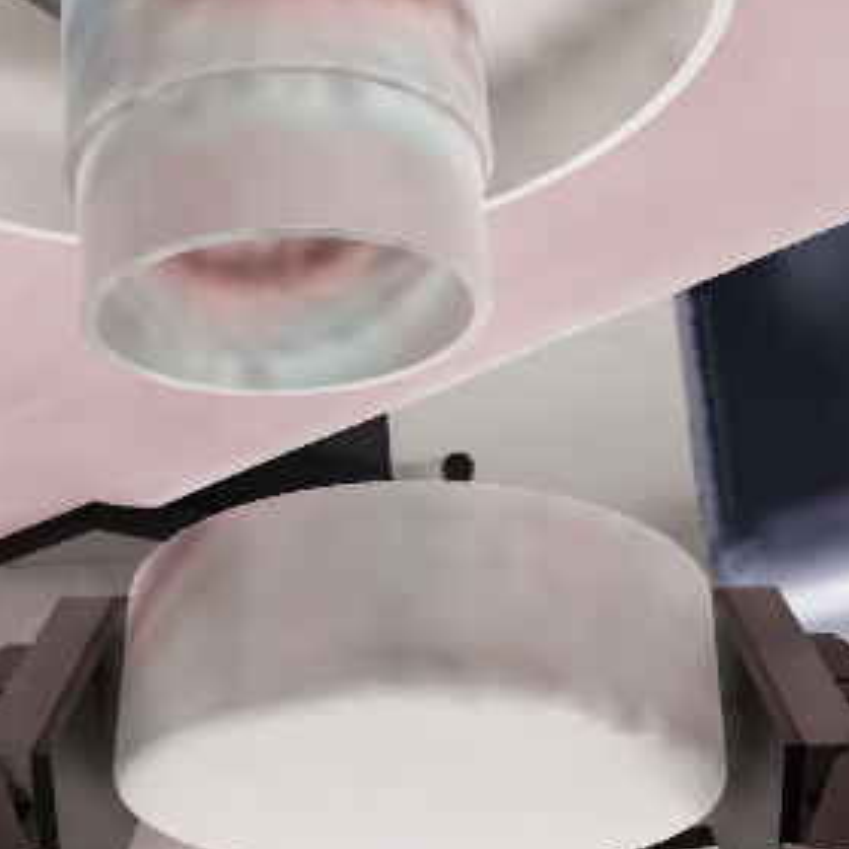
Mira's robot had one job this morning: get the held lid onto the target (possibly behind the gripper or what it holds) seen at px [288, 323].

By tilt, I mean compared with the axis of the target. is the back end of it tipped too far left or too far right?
left

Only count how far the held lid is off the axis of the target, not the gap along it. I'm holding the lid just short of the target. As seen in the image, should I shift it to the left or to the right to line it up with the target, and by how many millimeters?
To the left, 12 mm

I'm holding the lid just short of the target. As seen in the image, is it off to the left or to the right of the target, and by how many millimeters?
To the right, 12 mm

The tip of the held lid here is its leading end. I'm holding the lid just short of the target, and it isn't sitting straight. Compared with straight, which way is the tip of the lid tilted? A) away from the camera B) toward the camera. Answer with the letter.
A

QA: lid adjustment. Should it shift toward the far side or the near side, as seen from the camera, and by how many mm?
Far side, 13 mm

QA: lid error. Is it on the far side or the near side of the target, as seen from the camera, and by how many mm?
Near side, 13 mm

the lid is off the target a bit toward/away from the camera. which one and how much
toward, 13 mm
